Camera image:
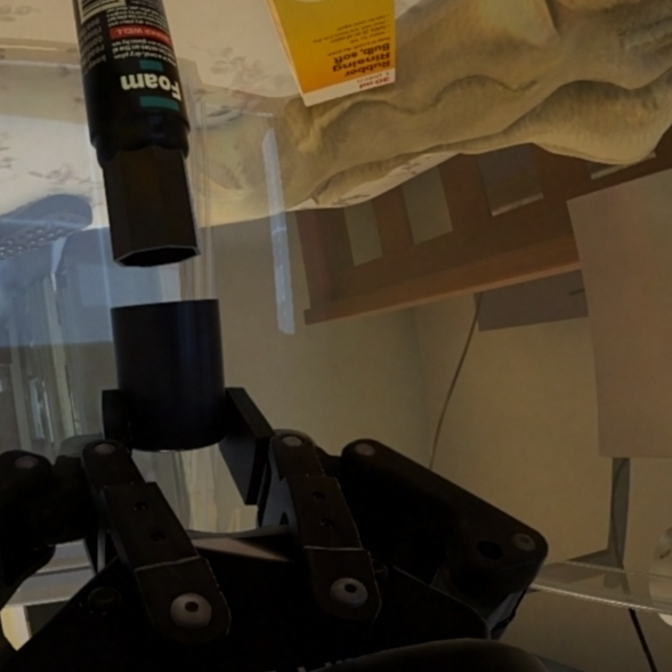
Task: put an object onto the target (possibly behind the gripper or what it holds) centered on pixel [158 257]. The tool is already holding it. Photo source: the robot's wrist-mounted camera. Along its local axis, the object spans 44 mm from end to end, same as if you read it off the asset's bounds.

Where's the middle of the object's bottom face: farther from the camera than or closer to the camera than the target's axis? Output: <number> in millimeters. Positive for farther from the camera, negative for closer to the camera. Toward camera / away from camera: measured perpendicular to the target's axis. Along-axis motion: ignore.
-0.9

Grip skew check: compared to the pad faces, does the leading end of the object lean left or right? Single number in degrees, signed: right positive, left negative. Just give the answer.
-5

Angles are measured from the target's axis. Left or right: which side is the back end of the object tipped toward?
Left

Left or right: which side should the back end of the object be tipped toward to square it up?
Right

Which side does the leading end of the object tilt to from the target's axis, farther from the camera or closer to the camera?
closer

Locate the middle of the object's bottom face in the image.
(164, 303)

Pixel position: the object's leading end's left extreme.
(109, 308)

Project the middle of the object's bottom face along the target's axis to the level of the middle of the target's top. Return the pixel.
(157, 256)

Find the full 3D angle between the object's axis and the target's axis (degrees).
7 deg
